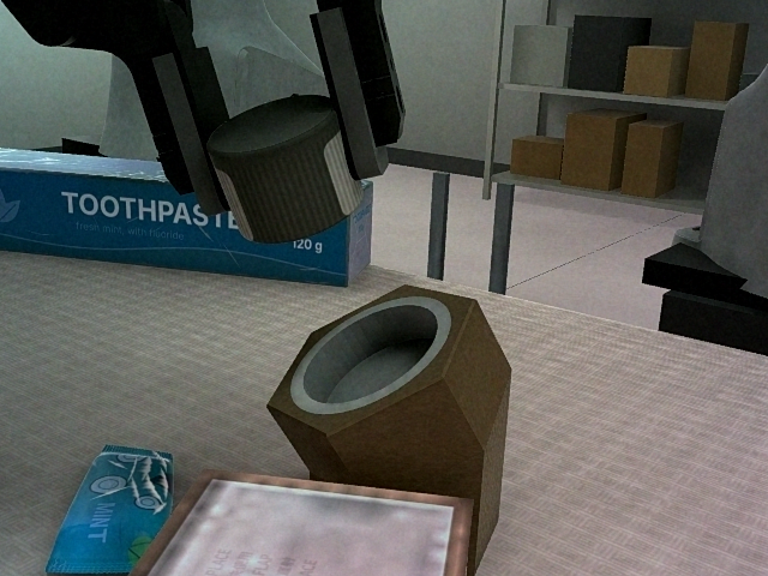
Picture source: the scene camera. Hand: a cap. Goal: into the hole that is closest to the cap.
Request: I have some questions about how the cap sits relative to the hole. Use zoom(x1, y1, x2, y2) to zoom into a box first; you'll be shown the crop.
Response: zoom(160, 0, 580, 420)
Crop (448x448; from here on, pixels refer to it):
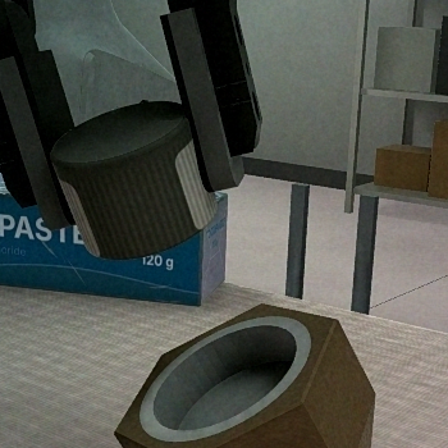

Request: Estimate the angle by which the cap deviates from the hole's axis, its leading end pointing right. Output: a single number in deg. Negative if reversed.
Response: -10

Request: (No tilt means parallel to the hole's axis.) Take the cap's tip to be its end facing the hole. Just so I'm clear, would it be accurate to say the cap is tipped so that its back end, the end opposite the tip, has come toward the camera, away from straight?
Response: Yes

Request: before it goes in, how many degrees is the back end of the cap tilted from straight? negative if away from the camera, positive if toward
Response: +6°

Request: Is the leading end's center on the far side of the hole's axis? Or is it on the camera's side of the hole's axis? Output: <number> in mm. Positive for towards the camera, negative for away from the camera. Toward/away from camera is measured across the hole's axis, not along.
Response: -14.8

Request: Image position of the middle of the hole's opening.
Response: [223, 375]

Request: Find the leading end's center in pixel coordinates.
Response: [151, 224]

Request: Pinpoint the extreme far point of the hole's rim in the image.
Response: [206, 344]

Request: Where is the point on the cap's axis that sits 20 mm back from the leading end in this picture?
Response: [122, 142]

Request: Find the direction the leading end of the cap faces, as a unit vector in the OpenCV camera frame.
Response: [0.26, 0.82, 0.51]

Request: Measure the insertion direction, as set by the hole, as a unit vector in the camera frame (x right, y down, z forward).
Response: [0.44, 0.79, 0.43]

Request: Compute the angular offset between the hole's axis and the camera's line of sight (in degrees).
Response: 62°

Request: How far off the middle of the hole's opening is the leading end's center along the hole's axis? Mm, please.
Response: 33.6 mm

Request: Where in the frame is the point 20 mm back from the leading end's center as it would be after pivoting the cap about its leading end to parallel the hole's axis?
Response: [106, 147]

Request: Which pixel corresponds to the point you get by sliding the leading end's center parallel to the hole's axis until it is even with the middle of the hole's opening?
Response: [220, 342]

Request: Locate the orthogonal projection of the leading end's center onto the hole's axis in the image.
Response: [150, 251]

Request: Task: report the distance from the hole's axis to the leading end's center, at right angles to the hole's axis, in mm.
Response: 15.1 mm
